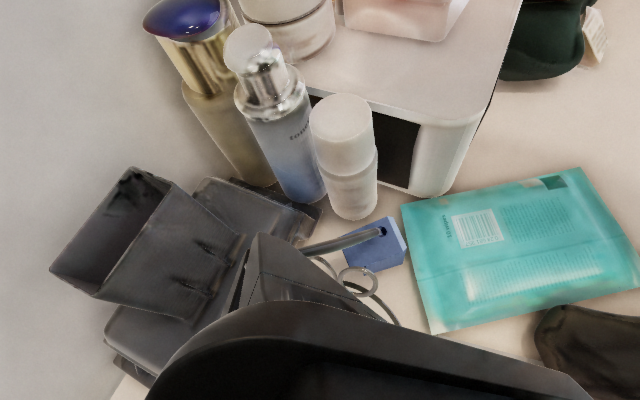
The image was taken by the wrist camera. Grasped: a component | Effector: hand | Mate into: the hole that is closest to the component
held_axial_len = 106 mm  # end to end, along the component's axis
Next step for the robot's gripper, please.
Tilt the component's rear end 11° right and 4° up in the image, pivoting on its leading end. Move the component 1.7 mm right. Then guide it straight in.
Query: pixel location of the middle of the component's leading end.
(376, 231)
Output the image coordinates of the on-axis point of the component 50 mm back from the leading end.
(337, 242)
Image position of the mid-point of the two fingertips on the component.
(267, 249)
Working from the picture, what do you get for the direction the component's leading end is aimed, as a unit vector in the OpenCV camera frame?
[0.49, -0.01, 0.87]
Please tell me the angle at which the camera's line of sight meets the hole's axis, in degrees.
8°
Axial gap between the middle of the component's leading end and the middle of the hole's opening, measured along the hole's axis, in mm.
Hard to tell from nearly end-on: probably 1 to 21 mm. A side view would help.
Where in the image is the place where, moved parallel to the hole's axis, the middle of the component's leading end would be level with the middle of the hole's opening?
(378, 231)
